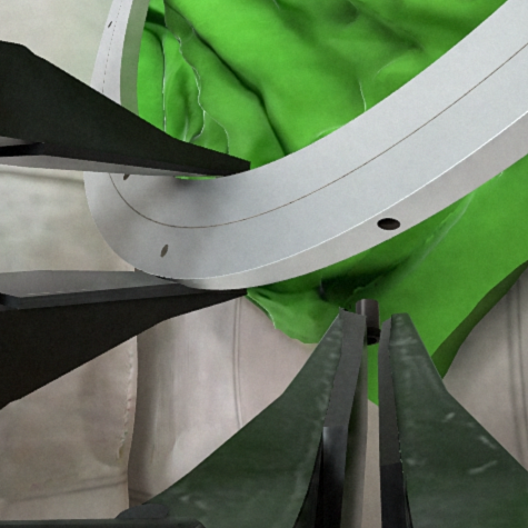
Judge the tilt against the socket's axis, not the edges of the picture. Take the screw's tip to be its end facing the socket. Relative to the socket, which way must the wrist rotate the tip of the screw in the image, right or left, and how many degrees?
Right, 5 degrees
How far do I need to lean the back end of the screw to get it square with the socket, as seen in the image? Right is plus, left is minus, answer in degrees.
-5°
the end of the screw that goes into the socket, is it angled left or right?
left
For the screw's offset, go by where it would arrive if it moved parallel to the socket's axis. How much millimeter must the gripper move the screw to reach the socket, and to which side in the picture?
3 mm to the right
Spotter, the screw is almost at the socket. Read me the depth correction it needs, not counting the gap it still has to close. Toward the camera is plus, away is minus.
+2 mm
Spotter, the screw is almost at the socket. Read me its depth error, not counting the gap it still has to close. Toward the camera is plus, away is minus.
-2 mm
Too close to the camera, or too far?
Too far.
